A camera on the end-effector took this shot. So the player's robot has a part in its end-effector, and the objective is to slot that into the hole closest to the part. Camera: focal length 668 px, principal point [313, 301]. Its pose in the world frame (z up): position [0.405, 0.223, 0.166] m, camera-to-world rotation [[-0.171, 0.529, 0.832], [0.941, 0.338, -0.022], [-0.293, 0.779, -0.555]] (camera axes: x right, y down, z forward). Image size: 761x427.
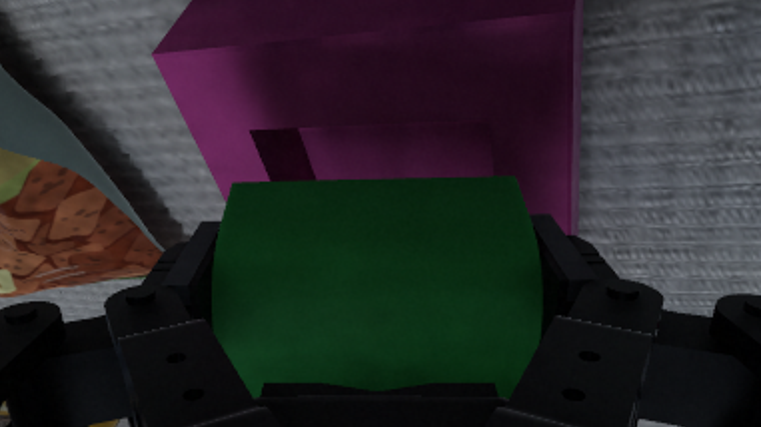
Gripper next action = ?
Tilt the part's back end 12° to the left and 16° further from the camera, pivoting on its leading end. Roll it 11° anticlockwise, as seen from its back end. Shift the part 3 mm to the left and 10 mm further from the camera. Then push it straight in.
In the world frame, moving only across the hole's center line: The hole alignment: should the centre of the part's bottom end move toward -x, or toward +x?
+x
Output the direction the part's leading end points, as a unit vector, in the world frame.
[0.28, -0.19, -0.94]
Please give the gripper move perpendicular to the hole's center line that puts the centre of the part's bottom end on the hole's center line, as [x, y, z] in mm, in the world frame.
[10.0, -2.3, 0.0]
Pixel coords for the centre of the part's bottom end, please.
[371, 288]
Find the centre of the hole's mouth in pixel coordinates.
[384, 215]
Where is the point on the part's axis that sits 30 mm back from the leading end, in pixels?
[373, 376]
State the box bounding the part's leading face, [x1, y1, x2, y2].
[231, 175, 516, 374]
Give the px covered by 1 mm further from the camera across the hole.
2.3
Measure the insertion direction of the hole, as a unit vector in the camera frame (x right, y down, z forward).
[0.29, -0.78, 0.55]
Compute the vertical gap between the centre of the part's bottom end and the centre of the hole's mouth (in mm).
34 mm
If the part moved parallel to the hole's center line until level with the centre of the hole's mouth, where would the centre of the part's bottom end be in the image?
[401, 195]
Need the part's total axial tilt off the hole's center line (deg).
20°
